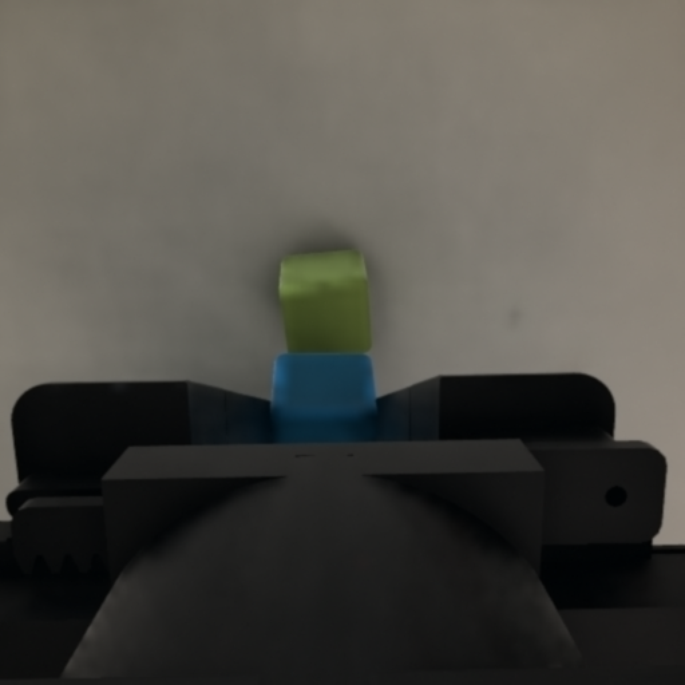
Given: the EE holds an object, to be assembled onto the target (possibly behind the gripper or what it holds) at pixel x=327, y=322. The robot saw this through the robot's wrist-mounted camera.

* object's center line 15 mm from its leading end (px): (323, 422)
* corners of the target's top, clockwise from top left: (280, 289), (366, 281), (371, 354), (289, 361)
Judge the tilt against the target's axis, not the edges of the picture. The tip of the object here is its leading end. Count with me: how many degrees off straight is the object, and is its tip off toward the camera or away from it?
4.9 degrees, toward the camera.
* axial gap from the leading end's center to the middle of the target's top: 20.7 mm
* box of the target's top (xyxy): [280, 281, 371, 361]
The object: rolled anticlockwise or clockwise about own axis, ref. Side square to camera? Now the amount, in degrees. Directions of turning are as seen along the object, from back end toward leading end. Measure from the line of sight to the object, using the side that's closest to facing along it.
clockwise, 1.4°
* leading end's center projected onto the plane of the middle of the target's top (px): (321, 350)
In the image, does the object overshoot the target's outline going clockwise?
Yes.
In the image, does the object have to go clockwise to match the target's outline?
No.
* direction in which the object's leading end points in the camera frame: [-0.03, -0.56, 0.83]
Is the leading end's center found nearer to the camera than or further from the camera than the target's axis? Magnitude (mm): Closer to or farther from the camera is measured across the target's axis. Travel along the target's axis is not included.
further, 9.6 mm
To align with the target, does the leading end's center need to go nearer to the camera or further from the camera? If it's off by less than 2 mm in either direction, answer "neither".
nearer
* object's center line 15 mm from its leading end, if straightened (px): (324, 418)
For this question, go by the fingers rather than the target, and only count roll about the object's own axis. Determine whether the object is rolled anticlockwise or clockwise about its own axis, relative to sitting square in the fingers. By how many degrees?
clockwise, 2.3°
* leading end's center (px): (323, 386)
